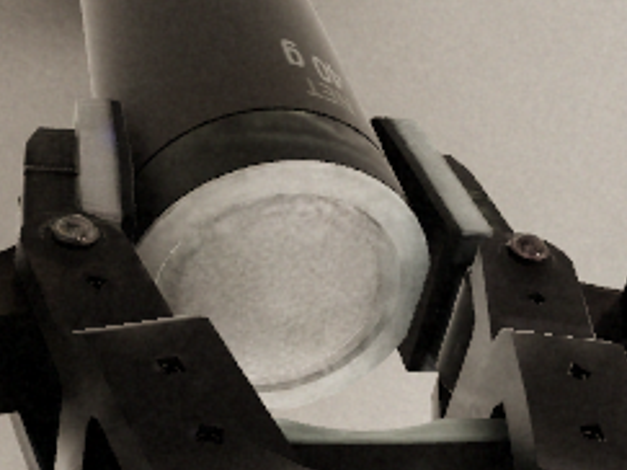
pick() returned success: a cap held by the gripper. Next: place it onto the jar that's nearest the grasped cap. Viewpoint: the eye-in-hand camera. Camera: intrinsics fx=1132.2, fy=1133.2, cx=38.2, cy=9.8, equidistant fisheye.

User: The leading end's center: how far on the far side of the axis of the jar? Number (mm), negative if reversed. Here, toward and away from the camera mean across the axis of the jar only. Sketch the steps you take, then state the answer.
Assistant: Leading end at [259, 240], jar at [257, 230]
Gap along the axis ≈ 2.2 mm
Pushed straight on, it lands at [256, 230]
Its miss has a component of 0.6 px to the near side
Scale that way ≈ 5.5 px/mm
Offset = 0.6 / 5.5 = 0.1 mm
=> -0.1

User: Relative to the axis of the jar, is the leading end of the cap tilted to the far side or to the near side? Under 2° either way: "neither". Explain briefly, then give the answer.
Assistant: If it were straight, the cap would be seen about 42° from end-on
It's seen about 38° from end-on
Its rear end leans 42 - 38 = 4° to the near side, so its leading end points to the far side
=> Far side

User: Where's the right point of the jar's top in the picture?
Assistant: [399, 187]

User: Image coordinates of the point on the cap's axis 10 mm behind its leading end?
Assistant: [272, 286]

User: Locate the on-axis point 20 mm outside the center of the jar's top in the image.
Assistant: [285, 332]

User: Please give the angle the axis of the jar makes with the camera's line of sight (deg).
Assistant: 41

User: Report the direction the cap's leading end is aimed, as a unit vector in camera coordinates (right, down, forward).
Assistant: [-0.01, -0.41, 0.91]

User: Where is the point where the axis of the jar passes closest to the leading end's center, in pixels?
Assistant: [260, 240]

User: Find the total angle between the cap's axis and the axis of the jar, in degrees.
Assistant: 4
